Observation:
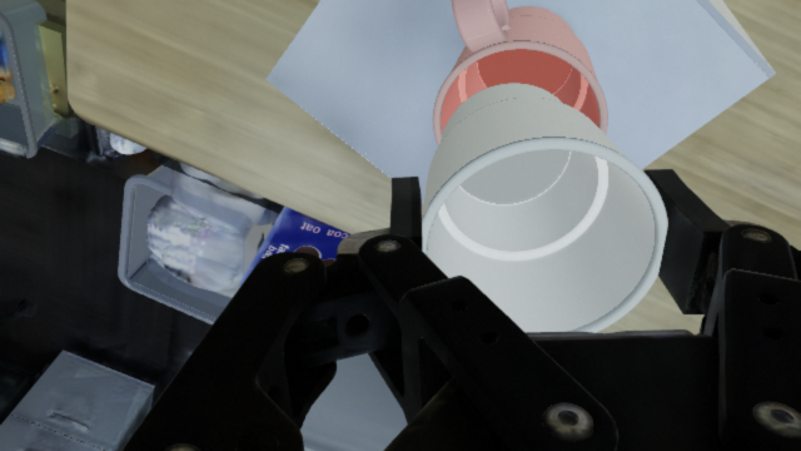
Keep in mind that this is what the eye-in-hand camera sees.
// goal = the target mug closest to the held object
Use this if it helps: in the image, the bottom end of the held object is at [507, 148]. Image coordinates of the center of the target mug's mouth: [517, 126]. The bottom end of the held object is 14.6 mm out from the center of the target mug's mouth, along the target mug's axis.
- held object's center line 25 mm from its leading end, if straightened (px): [502, 187]
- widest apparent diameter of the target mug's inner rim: 160 px
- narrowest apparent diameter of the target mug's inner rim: 142 px
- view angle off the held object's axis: 25°
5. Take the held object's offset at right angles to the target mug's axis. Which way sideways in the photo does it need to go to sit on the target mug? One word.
right
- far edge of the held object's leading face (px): [502, 206]
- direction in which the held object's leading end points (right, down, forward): [0.03, -0.52, 0.86]
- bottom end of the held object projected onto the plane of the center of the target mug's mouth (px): [510, 128]
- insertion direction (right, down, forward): [0.20, -0.59, 0.78]
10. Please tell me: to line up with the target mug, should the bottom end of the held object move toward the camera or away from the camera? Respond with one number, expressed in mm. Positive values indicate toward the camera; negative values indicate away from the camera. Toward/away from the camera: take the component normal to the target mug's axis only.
1
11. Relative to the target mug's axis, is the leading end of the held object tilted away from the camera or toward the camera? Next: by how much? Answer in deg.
6° away
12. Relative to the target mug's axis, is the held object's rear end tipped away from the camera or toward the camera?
toward
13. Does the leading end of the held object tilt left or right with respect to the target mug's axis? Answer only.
left
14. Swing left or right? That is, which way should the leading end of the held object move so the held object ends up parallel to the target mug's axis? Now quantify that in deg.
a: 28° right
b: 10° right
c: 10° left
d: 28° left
b
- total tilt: 12°
